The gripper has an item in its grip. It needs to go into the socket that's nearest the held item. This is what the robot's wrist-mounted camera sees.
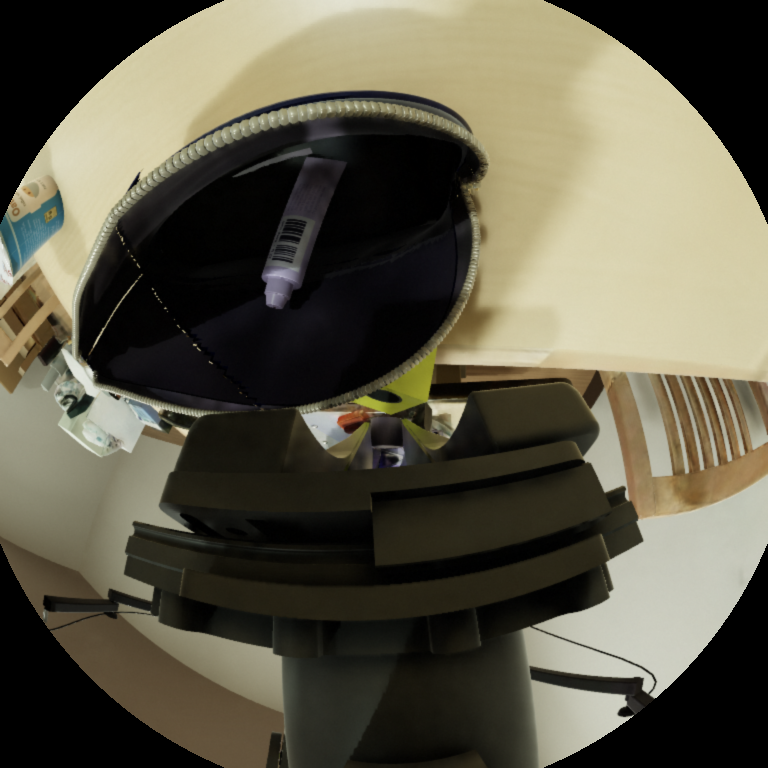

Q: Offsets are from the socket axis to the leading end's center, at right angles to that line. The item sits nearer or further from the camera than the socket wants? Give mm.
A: Further, 3.8 mm.
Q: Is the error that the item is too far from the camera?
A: Yes
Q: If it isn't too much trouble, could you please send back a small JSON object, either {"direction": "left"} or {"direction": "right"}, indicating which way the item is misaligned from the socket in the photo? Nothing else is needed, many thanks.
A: {"direction": "right"}
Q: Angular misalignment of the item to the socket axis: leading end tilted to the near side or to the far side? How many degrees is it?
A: 0 degrees
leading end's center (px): (387, 420)
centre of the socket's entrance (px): (382, 396)
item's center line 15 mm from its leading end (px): (386, 447)
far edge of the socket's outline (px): (381, 400)
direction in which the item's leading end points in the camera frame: [0.02, -0.94, 0.33]
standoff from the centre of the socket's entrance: 11.7 mm
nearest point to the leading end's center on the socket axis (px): (377, 416)
